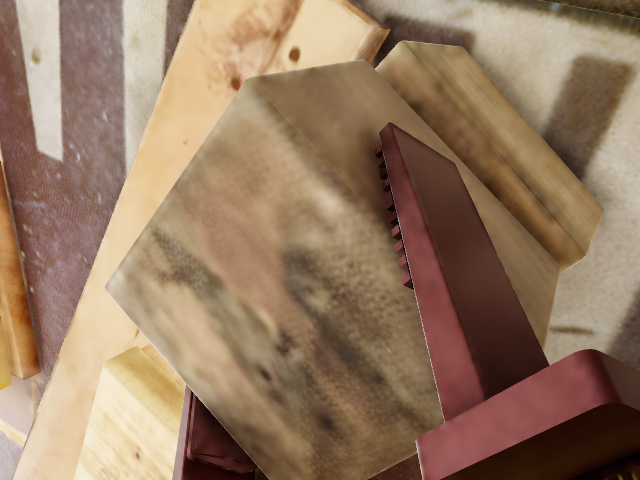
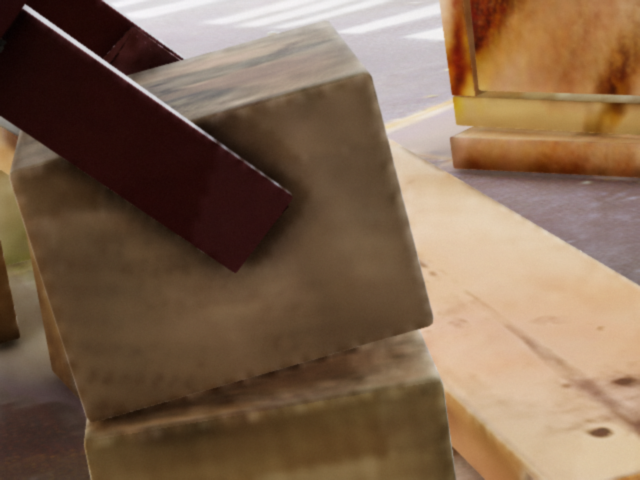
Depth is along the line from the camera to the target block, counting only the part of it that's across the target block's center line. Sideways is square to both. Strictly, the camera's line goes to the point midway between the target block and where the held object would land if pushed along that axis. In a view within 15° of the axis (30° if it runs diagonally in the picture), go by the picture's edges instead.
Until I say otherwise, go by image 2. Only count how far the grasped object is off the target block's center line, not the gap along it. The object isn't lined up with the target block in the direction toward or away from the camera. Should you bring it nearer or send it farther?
Nearer

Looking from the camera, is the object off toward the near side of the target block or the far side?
Far side

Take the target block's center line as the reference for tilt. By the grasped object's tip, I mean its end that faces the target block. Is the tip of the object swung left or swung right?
It's swung right.
